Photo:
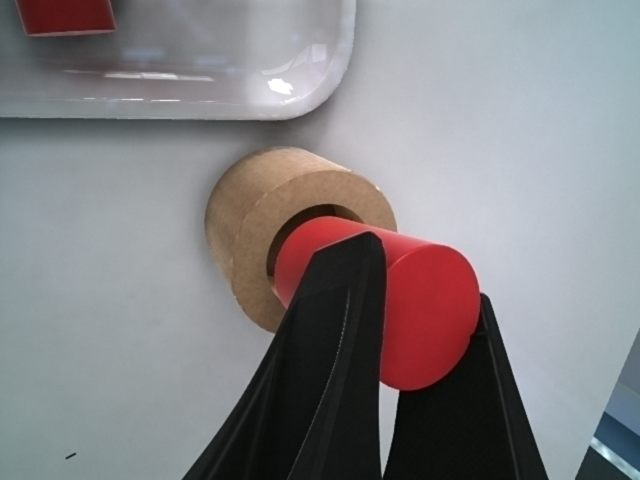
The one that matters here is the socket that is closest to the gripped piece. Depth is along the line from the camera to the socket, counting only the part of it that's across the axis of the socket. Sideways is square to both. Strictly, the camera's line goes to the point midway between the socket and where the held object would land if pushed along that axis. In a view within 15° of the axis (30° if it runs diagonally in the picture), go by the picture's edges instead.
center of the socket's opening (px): (321, 258)
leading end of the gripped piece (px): (323, 269)
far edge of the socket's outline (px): (353, 289)
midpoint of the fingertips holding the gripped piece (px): (398, 286)
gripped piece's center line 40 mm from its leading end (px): (402, 307)
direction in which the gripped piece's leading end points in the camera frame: [-0.47, -0.18, 0.86]
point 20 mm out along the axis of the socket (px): (347, 282)
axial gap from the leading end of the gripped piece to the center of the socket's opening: 12.6 mm
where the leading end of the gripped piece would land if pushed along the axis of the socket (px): (308, 255)
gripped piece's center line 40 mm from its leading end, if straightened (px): (391, 333)
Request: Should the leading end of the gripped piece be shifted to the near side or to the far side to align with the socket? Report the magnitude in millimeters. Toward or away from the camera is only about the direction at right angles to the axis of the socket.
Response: far side, 4.9 mm
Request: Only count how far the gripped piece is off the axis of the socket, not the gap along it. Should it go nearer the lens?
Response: No
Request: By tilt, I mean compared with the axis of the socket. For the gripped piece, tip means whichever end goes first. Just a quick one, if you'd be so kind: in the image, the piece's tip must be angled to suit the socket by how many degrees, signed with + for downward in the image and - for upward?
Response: -9°
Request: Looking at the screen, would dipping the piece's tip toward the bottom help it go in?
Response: No
